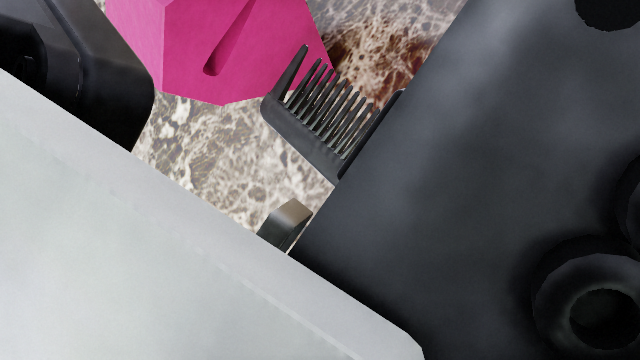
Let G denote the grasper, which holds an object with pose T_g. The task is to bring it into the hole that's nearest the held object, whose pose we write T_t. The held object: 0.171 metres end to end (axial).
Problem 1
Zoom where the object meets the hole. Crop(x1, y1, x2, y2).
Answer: crop(140, 0, 380, 240)
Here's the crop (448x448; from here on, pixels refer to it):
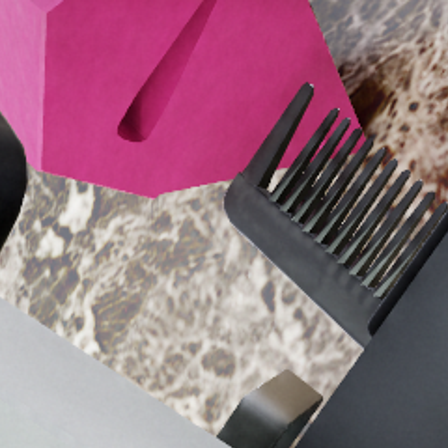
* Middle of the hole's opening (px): (171, 66)
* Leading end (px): (263, 146)
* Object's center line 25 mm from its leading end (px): (369, 237)
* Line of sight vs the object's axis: 56 degrees
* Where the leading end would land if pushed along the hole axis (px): (184, 79)
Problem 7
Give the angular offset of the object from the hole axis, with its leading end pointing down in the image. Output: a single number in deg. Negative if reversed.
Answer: 0
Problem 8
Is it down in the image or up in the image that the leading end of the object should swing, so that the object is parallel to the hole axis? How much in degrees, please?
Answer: 0 degrees
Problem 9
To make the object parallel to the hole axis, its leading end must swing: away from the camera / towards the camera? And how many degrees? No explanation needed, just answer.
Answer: Away, 1 degree
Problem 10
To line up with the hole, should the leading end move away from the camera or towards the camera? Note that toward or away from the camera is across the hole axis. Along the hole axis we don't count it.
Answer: Towards
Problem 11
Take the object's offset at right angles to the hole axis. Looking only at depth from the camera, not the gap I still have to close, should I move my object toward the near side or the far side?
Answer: Toward the near side.
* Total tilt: 1 degree
